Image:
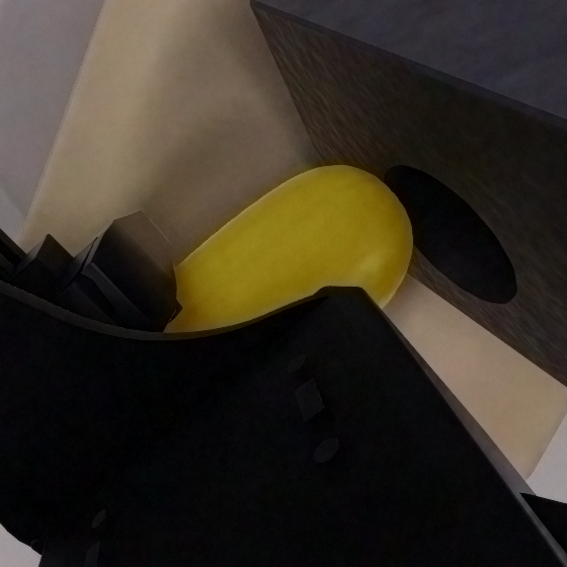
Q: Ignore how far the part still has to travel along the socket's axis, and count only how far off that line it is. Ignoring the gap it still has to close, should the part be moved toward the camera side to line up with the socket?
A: Yes
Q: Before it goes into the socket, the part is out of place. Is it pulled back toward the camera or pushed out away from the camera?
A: Pushed out
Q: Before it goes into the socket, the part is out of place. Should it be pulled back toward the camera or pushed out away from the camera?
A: Pulled back
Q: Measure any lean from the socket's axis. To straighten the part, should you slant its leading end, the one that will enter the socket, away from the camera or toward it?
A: away
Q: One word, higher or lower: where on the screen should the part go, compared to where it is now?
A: lower
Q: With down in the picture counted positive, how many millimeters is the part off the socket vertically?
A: -12.2 mm
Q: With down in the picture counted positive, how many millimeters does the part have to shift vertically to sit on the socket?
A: 12.2 mm
